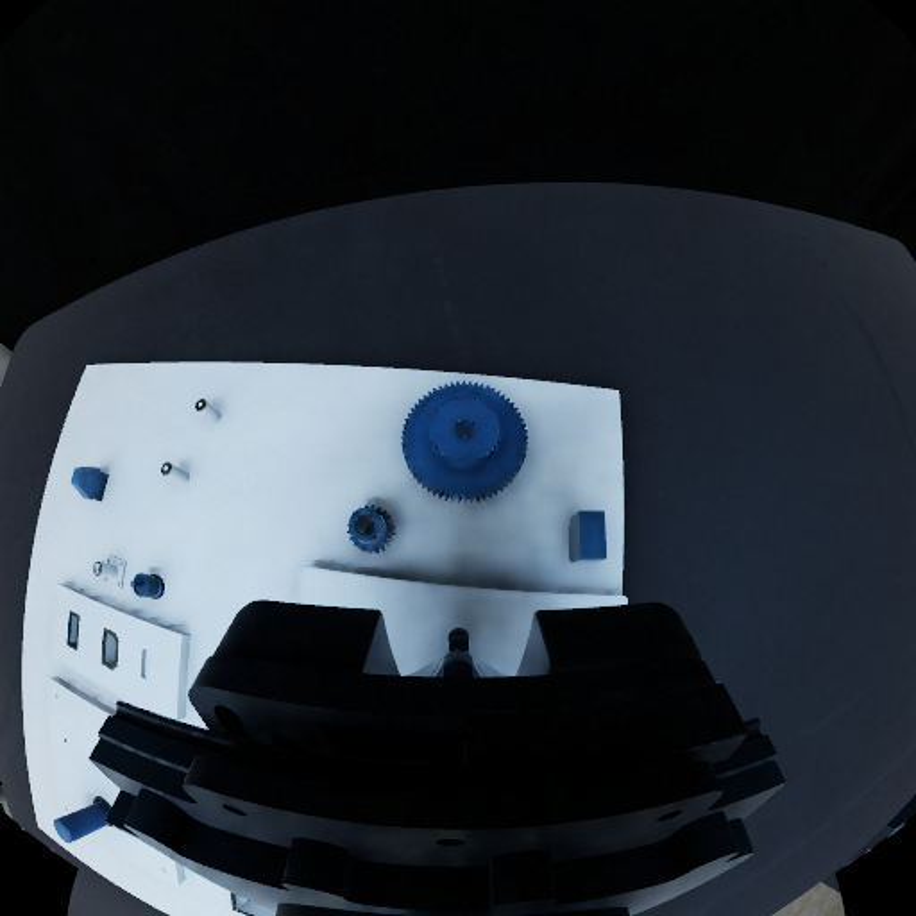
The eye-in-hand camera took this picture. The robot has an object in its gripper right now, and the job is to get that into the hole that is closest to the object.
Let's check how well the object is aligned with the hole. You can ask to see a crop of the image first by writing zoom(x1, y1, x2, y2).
zoom(360, 590, 540, 770)
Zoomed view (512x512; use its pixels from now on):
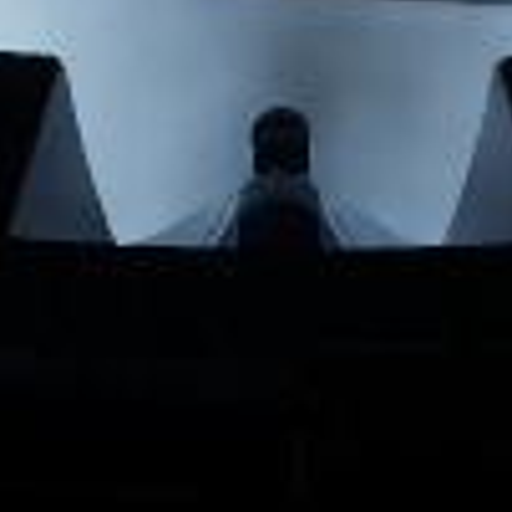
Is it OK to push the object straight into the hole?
No. Swing the object's tail end 23.3° up in the image, pivoting on its leading end. Then slide it straight in.
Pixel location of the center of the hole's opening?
[281, 136]
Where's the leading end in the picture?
[282, 139]
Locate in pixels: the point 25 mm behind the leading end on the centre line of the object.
[278, 228]
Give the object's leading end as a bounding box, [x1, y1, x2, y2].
[255, 116, 309, 162]
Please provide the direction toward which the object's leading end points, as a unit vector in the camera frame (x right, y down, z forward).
[0.02, -0.08, 1.00]
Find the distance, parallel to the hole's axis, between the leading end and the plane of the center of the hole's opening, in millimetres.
Can't tell exactly when looking along the axis: probably 0 to 15 mm. A look from the side would settle it.
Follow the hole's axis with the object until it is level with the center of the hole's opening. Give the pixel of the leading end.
[282, 137]
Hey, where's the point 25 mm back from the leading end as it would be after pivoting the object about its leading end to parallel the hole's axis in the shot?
[282, 157]
